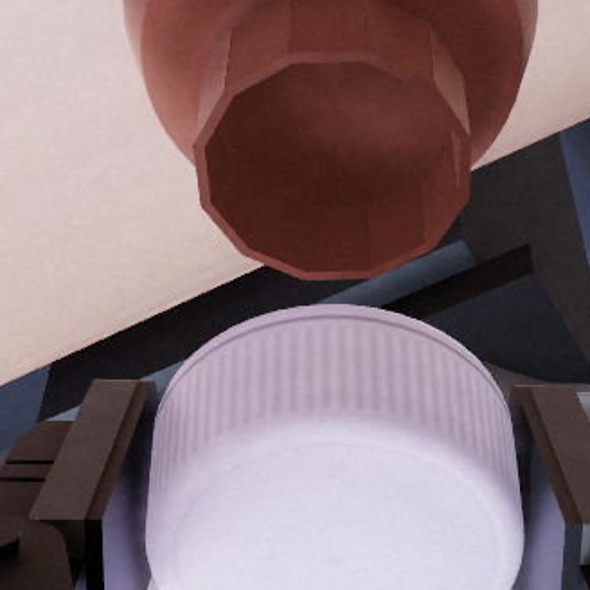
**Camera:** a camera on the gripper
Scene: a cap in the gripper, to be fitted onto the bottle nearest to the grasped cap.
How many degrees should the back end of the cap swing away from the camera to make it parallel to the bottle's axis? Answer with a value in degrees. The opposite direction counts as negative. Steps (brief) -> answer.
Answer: If it were straight, the cap would be seen about 45° from end-on
It's seen about 43° from end-on
Its back end leans 45 - 43 = 2° toward the camera, so its leading end points away from the camera
Answer: +2
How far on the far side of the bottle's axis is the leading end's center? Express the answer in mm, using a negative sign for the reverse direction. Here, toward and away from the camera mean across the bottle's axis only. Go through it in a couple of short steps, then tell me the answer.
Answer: Leading end at (333, 437), bottle at (333, 173)
Gap along the axis ≈ 30.5 mm
Pushed straight on, it lands at (334, 275)
Its miss has a component of 102.2 px away from the camera
Scale that way ≈ 6.14 px/mm
Offset = 102.2 / 6.14 = 16.6 mm
Answer: +16.6
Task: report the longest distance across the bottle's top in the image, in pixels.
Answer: 277 px
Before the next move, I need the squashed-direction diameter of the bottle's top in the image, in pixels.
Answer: 230 px
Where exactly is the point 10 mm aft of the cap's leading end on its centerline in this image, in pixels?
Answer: (333, 499)
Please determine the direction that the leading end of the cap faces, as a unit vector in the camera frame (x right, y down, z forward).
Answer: [-0.02, -0.59, 0.81]
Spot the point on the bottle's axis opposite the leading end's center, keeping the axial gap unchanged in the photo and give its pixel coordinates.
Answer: (331, 329)
